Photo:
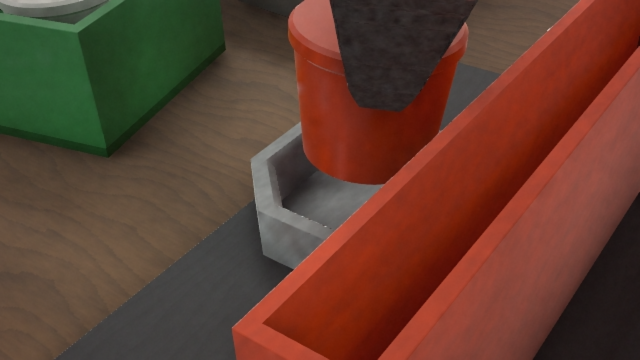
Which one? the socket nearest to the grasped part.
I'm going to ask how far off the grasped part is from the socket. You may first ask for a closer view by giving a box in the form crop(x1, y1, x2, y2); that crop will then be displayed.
crop(230, 0, 550, 320)
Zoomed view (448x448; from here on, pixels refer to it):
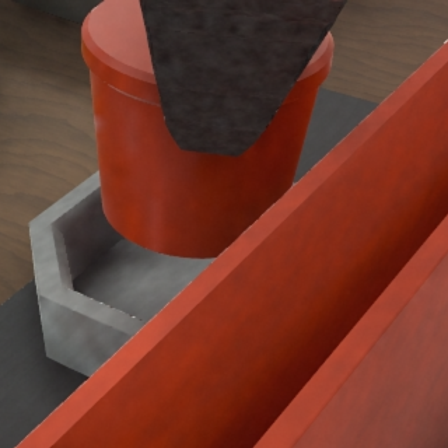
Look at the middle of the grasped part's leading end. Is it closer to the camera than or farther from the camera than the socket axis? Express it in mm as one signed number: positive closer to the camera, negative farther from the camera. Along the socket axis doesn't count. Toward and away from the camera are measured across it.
-0.4
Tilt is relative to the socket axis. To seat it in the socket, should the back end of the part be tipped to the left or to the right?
left
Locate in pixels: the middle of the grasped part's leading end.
(192, 206)
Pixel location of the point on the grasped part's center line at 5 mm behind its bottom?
(194, 182)
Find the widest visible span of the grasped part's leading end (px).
183 px
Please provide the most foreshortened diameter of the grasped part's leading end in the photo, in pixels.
101 px
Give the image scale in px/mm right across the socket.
5.6
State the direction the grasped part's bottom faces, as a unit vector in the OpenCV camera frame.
[-0.03, 0.81, 0.59]
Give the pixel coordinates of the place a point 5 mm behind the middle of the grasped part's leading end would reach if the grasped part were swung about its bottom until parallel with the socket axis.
(192, 182)
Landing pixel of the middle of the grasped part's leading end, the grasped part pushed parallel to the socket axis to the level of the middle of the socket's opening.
(192, 235)
